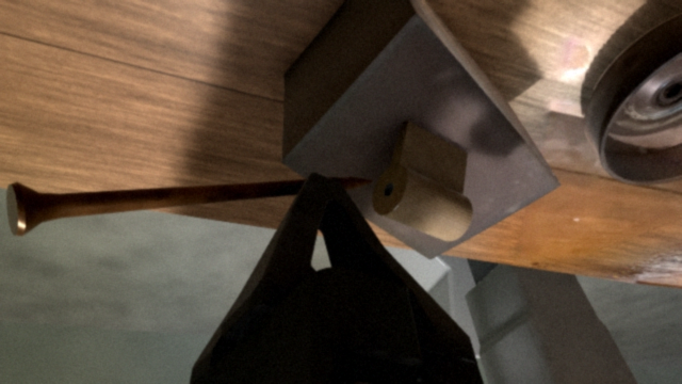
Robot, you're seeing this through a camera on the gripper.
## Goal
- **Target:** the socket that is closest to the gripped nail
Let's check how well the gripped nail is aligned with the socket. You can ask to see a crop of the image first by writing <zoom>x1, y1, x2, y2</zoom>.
<zoom>320, 130, 430, 240</zoom>
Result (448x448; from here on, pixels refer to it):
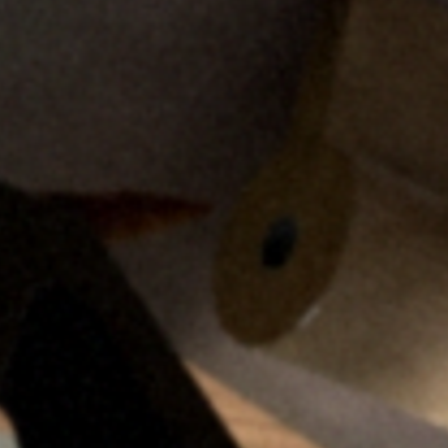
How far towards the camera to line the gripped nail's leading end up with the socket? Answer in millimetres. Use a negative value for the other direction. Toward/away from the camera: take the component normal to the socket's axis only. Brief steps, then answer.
Leading end at [207, 208], socket at [279, 242]
Gap along the axis ≈ 12.2 mm
Pushed straight in, it lands at [290, 245]
Its miss has a component of 11.4 px towards the camera
Scale that way ≈ 4.72 px/mm
Offset = 11.4 / 4.72 = 2.4 mm
So: -2.4
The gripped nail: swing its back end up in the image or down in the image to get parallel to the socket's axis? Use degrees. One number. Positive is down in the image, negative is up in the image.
-17
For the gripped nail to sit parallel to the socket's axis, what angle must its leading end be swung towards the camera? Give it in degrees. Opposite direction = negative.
25
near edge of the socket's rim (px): [293, 249]
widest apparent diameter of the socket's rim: 57 px
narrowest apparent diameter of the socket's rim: 31 px
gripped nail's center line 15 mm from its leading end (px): [121, 215]
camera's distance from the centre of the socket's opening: 19.7 cm
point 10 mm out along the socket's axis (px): [211, 213]
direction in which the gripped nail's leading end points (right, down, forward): [0.67, -0.07, 0.74]
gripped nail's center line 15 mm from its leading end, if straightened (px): [98, 160]
